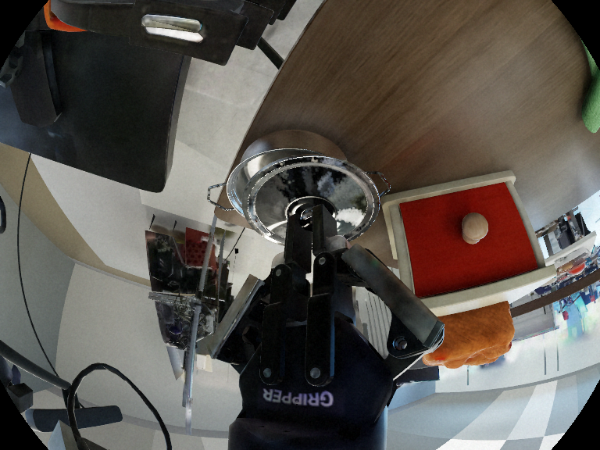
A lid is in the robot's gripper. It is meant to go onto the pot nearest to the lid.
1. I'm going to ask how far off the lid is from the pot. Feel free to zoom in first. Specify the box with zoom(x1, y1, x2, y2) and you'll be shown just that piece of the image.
zoom(150, 70, 480, 400)
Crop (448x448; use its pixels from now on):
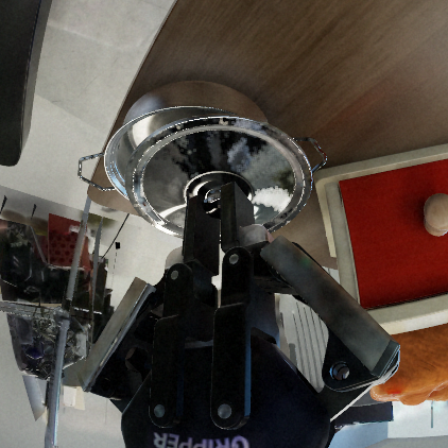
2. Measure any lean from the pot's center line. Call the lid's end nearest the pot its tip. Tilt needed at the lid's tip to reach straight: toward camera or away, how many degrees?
Toward, 7°
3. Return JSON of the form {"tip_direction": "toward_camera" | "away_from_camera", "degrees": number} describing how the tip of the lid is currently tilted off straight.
{"tip_direction": "away_from_camera", "degrees": 7}
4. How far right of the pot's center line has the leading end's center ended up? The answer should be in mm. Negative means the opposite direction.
13.5
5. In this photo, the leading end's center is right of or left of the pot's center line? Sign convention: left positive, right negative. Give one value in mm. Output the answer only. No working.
-13.5
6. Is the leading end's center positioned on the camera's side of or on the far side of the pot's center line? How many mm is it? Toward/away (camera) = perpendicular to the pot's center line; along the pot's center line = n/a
camera's side, 1.3 mm
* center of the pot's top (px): [193, 175]
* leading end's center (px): [218, 190]
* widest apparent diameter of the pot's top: 181 px
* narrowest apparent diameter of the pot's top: 113 px
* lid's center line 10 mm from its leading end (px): [218, 205]
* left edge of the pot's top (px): [105, 173]
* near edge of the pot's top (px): [192, 105]
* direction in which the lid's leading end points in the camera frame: [0.03, -0.79, 0.61]
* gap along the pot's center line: 9.9 mm
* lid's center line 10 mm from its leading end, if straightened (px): [218, 206]
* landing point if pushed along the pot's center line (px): [218, 175]
